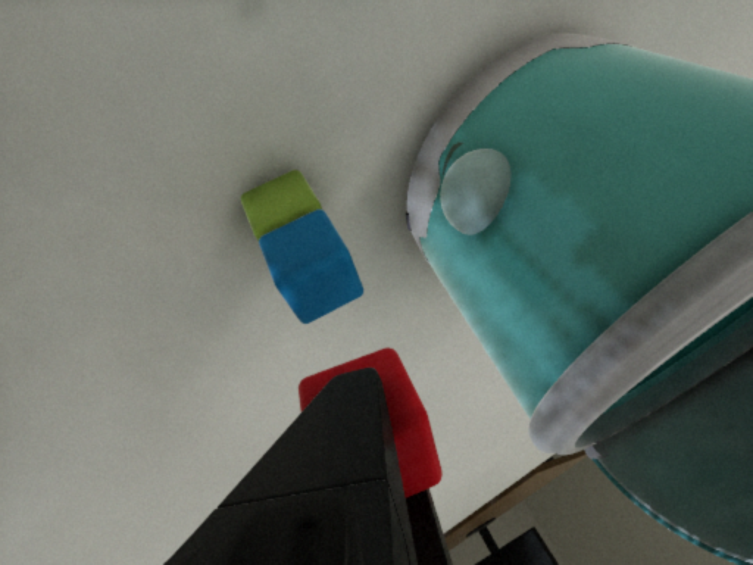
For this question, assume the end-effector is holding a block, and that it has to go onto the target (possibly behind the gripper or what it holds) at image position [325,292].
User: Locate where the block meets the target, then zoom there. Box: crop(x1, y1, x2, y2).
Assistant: crop(150, 160, 430, 440)
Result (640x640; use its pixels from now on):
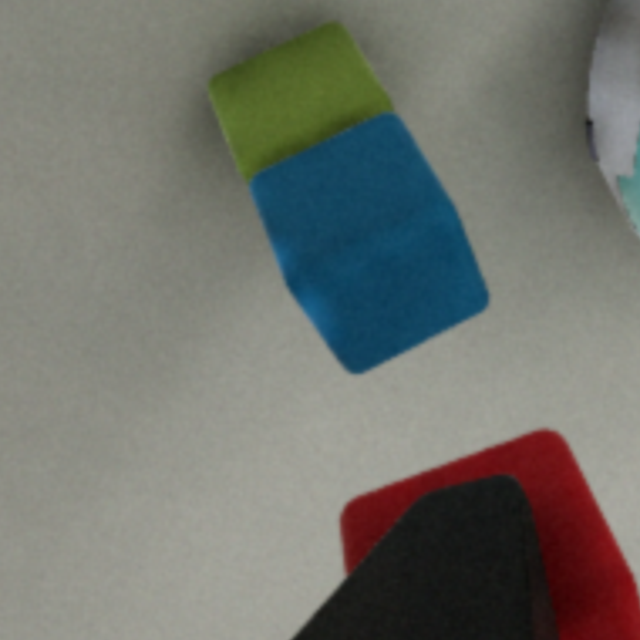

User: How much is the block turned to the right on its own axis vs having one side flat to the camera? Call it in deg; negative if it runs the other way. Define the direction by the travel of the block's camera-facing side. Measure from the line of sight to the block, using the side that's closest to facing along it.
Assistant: -3

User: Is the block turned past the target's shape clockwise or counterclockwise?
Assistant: clockwise

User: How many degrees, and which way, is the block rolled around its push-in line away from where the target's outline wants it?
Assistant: 6° clockwise.

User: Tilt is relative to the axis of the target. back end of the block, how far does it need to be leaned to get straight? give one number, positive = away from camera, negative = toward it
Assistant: +21°

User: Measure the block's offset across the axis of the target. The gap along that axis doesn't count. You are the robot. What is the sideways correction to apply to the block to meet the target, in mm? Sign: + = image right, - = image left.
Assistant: +4.5 mm

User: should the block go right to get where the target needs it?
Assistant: yes

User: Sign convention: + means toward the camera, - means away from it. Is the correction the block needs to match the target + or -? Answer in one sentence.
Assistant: The correction is -.

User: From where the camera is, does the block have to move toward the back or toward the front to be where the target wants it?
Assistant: back

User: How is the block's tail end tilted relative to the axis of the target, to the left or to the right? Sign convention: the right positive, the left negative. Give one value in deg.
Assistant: -5
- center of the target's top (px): (401, 302)
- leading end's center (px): (473, 530)
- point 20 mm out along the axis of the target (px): (453, 405)
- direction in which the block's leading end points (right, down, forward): [-0.25, -0.45, 0.86]
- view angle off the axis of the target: 50 degrees
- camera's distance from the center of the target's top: 13.1 cm
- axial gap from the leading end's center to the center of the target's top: 38.2 mm
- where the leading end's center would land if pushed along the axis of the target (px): (369, 307)
